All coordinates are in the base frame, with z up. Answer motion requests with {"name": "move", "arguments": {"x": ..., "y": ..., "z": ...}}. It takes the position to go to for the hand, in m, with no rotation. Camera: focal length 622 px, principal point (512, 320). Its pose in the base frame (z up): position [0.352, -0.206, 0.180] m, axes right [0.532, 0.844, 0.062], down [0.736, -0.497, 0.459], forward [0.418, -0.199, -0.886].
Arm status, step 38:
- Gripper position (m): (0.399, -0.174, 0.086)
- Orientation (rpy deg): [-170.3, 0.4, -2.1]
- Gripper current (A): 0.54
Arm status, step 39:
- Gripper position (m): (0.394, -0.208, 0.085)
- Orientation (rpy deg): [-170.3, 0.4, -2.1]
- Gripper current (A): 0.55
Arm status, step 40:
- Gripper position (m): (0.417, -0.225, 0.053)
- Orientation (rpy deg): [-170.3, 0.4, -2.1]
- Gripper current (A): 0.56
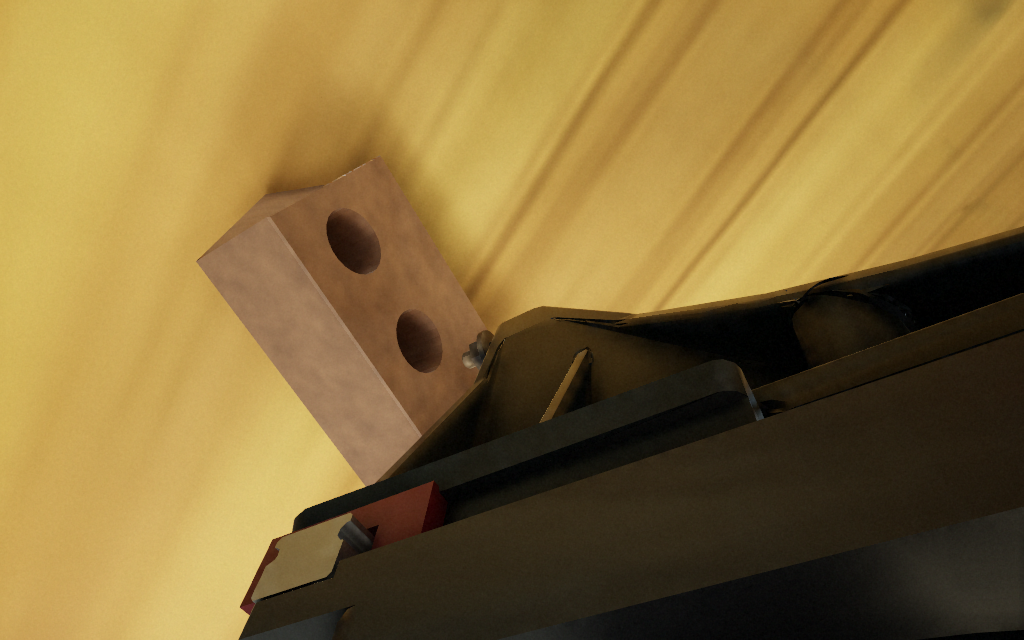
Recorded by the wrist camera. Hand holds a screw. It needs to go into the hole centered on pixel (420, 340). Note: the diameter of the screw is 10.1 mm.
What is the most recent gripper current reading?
0.56 A

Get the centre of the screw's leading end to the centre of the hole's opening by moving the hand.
{"name": "move", "arguments": {"x": 0.407, "y": -0.231, "z": 0.052}}

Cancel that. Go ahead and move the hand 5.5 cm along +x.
{"name": "move", "arguments": {"x": 0.472, "y": -0.225, "z": 0.053}}

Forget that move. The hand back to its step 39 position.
{"name": "move", "arguments": {"x": 0.394, "y": -0.208, "z": 0.085}}
